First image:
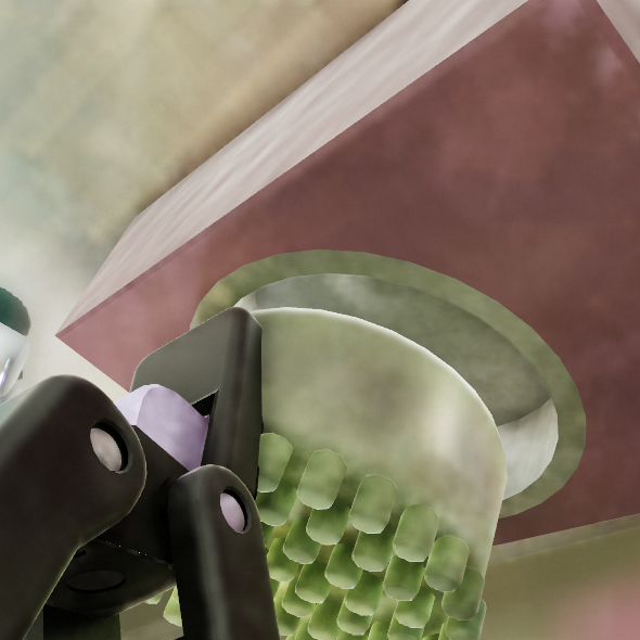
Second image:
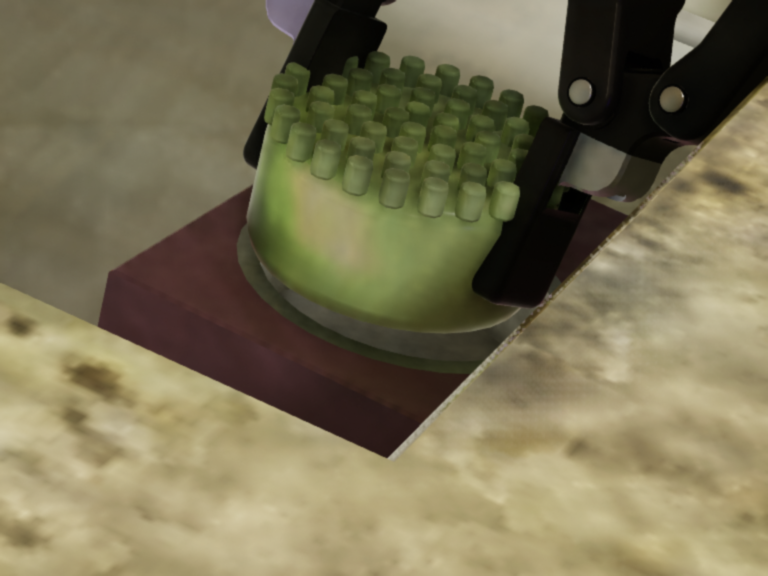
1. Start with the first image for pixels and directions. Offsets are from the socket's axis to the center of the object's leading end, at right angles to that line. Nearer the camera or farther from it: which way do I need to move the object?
Nearer the camera.
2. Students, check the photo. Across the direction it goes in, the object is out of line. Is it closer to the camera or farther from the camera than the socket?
Farther
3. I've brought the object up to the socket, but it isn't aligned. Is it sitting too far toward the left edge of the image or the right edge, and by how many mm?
The left edge, 5.4 mm
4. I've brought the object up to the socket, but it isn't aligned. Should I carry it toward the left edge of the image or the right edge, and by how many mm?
The right edge, 5.4 mm
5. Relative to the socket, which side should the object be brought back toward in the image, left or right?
Right
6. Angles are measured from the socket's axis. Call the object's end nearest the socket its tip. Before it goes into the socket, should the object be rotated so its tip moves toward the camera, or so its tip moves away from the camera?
It should be rotated so its tip moves toward the camera.
